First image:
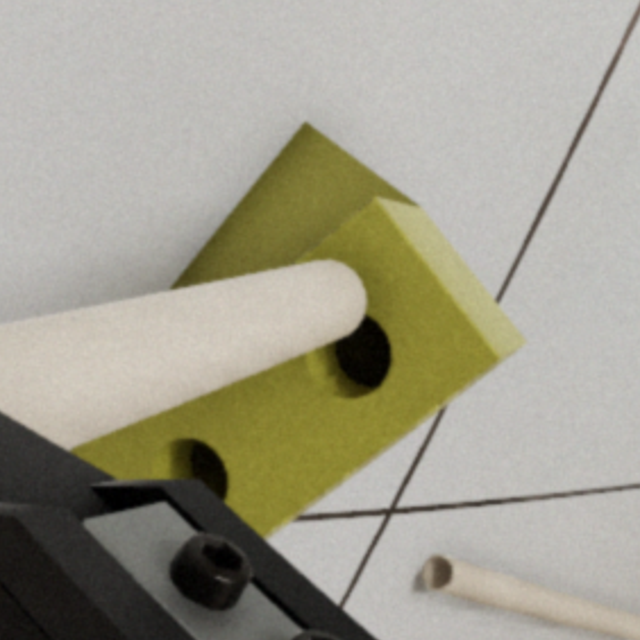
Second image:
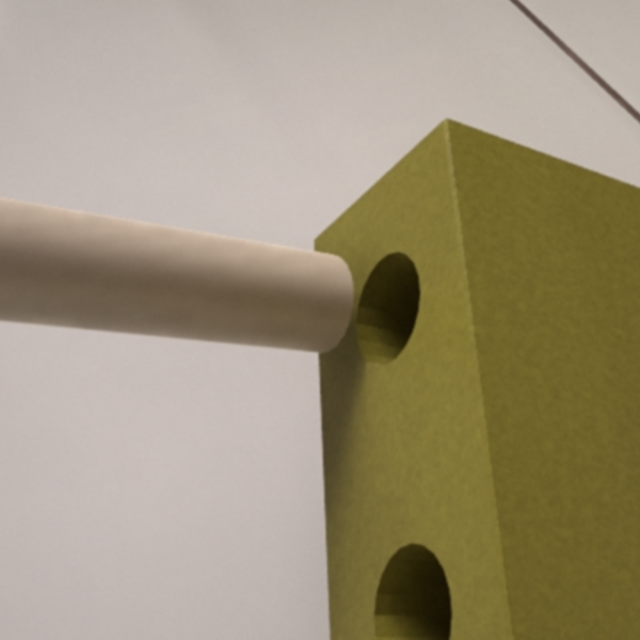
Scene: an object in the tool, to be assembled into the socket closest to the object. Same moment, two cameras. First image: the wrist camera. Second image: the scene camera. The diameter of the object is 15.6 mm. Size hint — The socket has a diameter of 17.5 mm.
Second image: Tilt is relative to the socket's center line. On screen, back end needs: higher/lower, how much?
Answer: Higher, 4°
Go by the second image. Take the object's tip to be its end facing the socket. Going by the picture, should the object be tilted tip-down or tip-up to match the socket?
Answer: tip-down
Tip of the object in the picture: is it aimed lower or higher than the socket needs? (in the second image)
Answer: higher
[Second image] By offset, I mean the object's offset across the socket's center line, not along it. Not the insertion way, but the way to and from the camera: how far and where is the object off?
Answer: 11.2 mm too far from the camera
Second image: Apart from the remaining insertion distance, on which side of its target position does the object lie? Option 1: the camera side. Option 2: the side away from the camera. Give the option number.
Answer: 2
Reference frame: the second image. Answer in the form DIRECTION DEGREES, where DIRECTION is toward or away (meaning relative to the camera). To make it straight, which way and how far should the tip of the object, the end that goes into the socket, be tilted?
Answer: toward 4
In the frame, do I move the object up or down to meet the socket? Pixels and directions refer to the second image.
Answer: up
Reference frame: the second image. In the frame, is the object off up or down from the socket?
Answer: down
